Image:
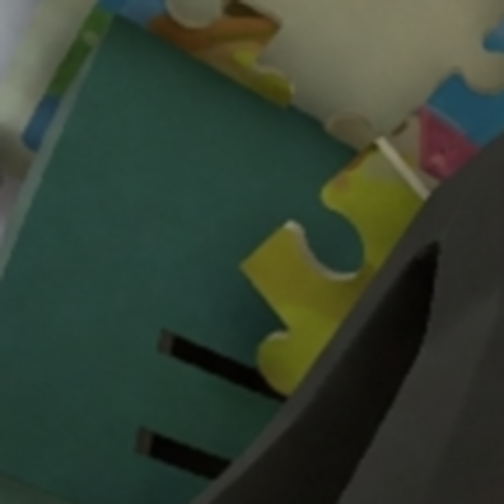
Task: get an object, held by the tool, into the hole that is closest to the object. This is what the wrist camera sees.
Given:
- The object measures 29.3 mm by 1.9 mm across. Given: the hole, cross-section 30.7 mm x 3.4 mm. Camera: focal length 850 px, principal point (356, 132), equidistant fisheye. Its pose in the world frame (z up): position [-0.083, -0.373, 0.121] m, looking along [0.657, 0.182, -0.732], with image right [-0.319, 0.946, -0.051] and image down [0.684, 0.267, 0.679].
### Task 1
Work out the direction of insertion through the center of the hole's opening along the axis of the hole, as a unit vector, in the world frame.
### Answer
[0.95, -0.31, 0.00]
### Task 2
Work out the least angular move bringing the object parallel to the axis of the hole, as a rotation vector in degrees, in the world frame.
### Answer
[0, 1, 0]
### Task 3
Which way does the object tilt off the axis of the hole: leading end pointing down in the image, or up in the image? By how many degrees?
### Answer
0 degrees
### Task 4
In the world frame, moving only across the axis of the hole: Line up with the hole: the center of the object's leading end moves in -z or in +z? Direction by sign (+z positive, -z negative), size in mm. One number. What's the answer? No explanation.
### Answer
1
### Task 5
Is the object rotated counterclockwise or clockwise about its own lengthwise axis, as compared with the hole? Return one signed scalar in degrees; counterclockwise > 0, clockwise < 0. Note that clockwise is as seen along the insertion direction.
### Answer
-34
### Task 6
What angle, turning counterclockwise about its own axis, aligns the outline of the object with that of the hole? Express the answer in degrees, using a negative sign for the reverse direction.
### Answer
34
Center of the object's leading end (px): (271, 378)
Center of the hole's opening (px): (267, 385)
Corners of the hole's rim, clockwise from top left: (174, 334), (355, 410), (354, 430), (169, 355)
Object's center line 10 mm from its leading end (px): (311, 349)
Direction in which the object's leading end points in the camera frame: [-0.60, 0.57, 0.56]
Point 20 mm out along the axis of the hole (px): (350, 326)
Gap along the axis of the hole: 1 mm
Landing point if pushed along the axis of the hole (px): (266, 381)
